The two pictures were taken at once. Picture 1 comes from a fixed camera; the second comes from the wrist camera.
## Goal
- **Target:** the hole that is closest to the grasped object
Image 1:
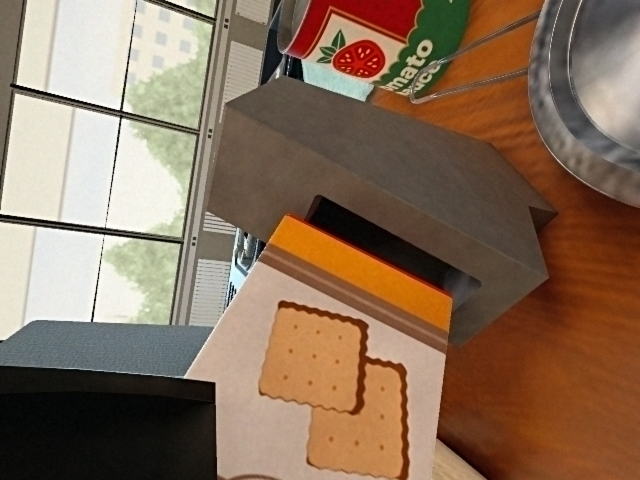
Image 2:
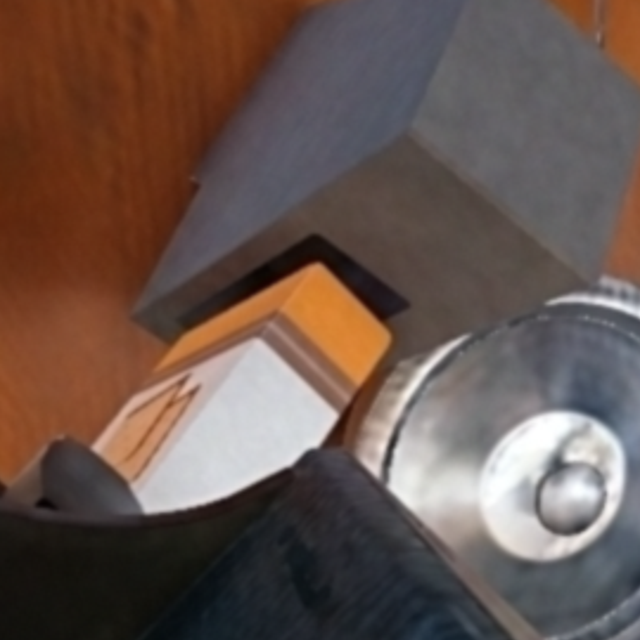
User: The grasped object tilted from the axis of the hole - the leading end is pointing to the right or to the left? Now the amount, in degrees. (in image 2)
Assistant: right, 11 degrees

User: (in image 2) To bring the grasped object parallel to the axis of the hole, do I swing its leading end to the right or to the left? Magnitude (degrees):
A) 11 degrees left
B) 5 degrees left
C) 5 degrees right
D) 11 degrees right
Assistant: A

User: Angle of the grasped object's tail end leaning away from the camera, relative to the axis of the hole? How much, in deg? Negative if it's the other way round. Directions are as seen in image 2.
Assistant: -1

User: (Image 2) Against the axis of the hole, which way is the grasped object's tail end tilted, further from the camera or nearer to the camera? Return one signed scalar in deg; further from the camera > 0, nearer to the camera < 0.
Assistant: -1

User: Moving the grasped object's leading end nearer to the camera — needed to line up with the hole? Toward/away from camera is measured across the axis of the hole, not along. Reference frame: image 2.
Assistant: no

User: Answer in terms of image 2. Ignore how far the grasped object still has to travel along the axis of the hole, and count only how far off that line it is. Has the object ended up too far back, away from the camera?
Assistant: No
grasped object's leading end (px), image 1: [358, 269]
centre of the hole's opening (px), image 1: [381, 262]
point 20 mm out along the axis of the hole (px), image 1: [367, 312]
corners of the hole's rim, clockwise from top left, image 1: [316, 192], [484, 283], [439, 324], [293, 244]
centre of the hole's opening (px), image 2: [283, 313]
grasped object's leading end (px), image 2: [282, 332]
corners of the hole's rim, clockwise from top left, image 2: [172, 320], [315, 231], [414, 305], [257, 378]
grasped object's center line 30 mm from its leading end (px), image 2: [182, 463]
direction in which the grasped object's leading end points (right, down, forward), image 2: [0.52, -0.71, 0.48]
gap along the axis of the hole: 6.5 mm
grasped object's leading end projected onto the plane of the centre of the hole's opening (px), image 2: [296, 302]
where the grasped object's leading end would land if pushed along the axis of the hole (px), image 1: [363, 255]
